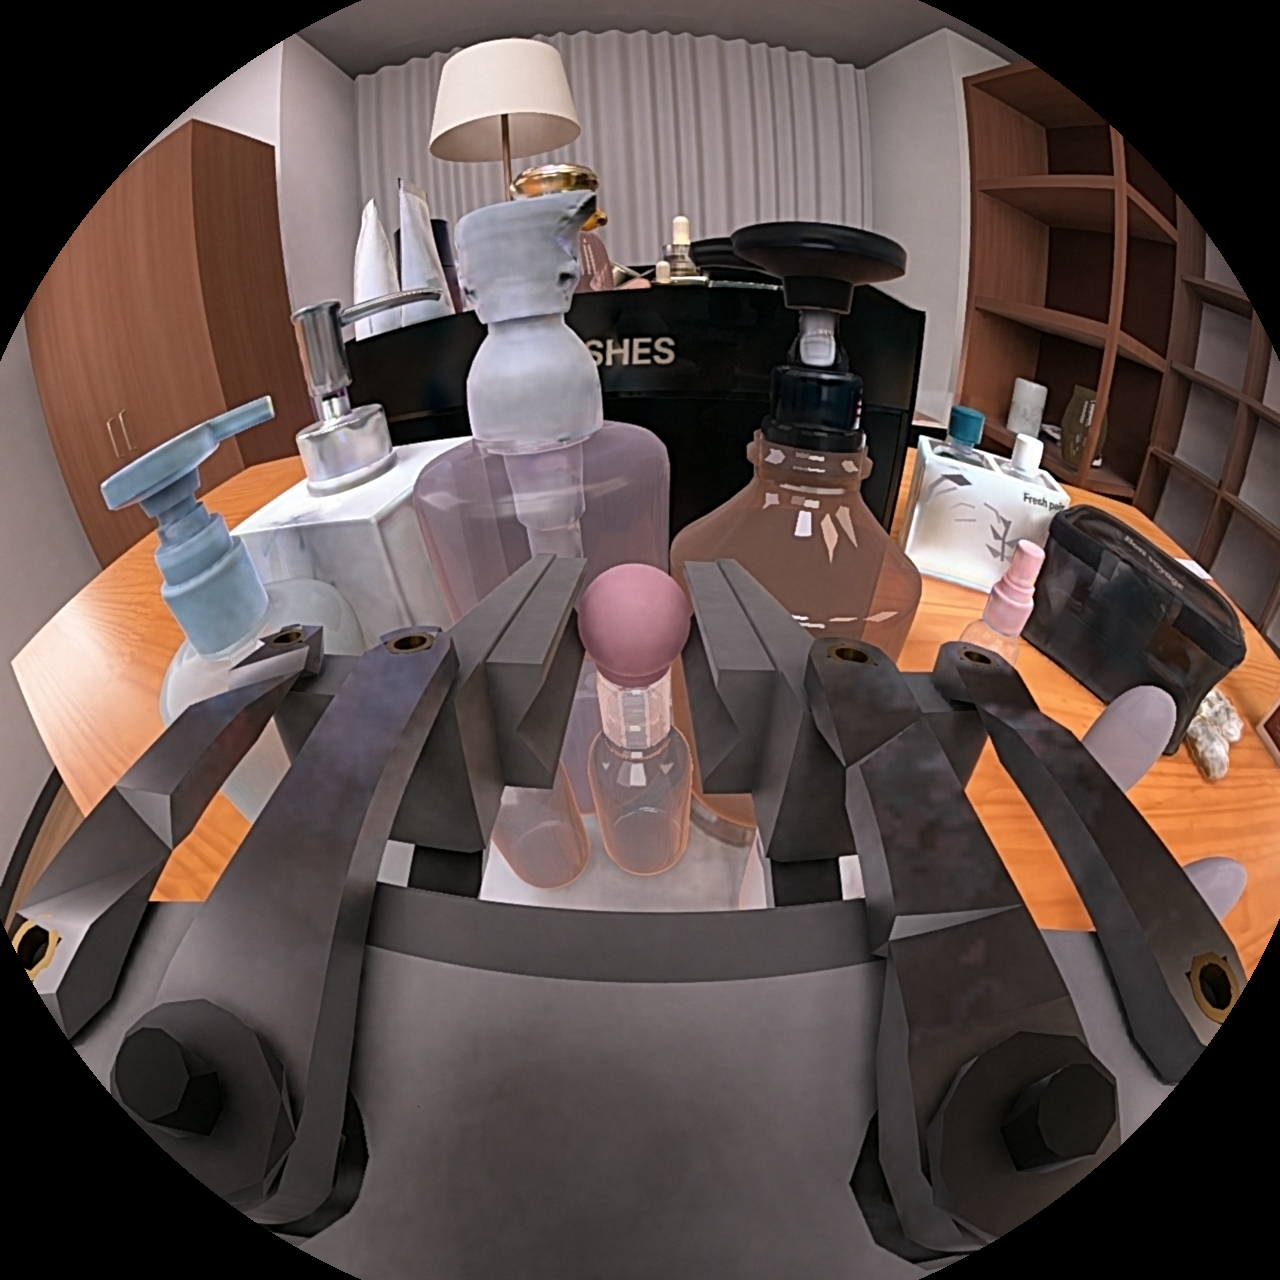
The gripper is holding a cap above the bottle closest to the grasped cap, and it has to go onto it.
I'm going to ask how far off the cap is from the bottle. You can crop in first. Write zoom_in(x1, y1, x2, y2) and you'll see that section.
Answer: zoom_in(520, 530, 750, 760)
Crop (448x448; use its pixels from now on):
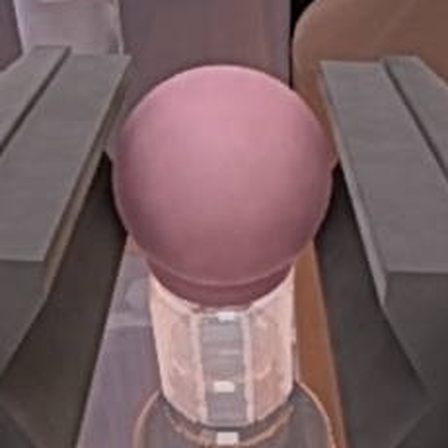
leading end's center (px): (220, 246)
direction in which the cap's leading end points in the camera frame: [-0.03, 0.66, 0.75]
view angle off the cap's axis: 39°
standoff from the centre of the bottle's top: 2.0 mm
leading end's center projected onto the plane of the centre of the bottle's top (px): (221, 258)
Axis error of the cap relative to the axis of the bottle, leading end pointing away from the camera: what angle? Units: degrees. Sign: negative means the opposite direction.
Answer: 10
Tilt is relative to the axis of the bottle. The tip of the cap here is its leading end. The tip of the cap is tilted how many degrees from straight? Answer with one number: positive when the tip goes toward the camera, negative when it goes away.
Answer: -10°
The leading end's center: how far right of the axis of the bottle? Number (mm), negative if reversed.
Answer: 0.2
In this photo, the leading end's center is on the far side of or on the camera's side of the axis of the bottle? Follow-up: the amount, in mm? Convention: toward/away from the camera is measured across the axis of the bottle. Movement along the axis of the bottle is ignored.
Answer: far side, 2.3 mm
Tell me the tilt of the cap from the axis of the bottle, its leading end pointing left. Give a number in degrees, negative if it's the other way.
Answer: 4
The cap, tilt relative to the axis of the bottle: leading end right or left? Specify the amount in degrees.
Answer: left, 4°
